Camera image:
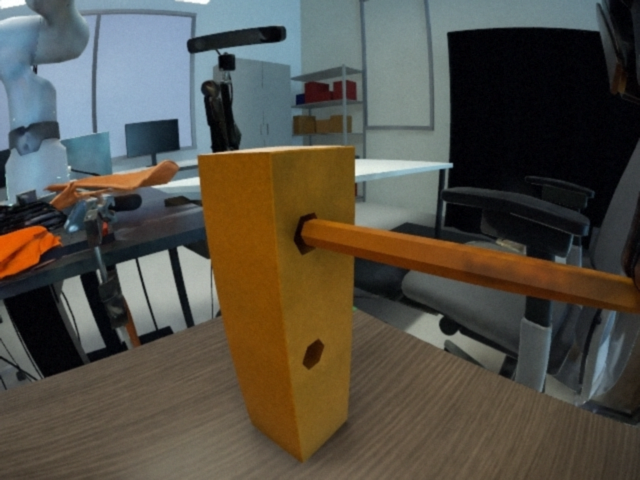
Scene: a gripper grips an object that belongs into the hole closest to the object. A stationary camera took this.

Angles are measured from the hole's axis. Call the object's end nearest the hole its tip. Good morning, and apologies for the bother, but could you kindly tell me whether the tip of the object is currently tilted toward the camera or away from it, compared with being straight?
Away

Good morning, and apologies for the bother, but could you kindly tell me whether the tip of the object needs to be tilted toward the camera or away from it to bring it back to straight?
Toward

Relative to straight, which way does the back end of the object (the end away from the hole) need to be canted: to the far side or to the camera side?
Far side

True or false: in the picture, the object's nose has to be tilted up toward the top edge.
True

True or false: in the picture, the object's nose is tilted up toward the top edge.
False

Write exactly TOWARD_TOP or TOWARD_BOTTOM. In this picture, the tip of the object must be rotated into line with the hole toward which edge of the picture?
TOWARD_TOP

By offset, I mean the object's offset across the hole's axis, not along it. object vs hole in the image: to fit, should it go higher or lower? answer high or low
low

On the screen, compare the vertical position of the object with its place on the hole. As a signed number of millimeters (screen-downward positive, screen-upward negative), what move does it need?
+1 mm

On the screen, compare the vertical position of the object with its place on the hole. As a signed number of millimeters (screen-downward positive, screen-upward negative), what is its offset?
-1 mm

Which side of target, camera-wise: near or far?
Near.

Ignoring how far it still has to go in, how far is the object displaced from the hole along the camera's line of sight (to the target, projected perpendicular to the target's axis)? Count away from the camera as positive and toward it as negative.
-4 mm

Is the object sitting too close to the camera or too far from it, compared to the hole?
Too close
